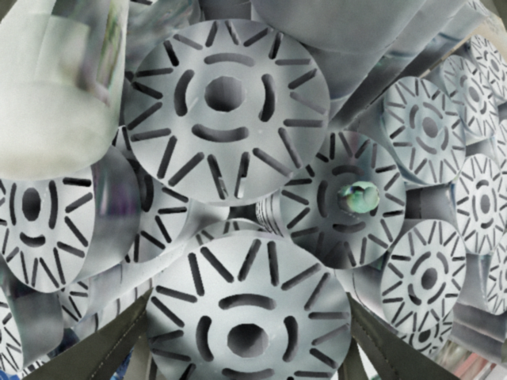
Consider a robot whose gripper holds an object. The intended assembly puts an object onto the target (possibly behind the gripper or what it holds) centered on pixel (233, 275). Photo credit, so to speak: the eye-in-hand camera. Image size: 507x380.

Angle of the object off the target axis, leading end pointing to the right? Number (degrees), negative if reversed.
1
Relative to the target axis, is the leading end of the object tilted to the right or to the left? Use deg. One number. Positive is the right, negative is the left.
1
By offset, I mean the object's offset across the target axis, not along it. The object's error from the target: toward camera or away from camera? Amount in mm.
Away from camera, 2.3 mm.
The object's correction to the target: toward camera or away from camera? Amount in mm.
Toward camera, 2.3 mm.
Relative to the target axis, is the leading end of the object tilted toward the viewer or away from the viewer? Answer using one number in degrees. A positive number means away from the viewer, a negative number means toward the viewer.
1
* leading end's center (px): [249, 303]
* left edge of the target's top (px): [178, 267]
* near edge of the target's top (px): [240, 220]
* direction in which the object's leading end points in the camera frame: [0.00, 0.11, 0.99]
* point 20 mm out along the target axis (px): [231, 284]
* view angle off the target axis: 15°
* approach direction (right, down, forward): [-0.01, 0.09, 1.00]
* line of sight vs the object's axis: 20°
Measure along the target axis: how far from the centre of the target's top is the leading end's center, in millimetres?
Unclear from this far: roughly 30 to 48 mm. A closer look would settle it.
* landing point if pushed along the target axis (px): [249, 281]
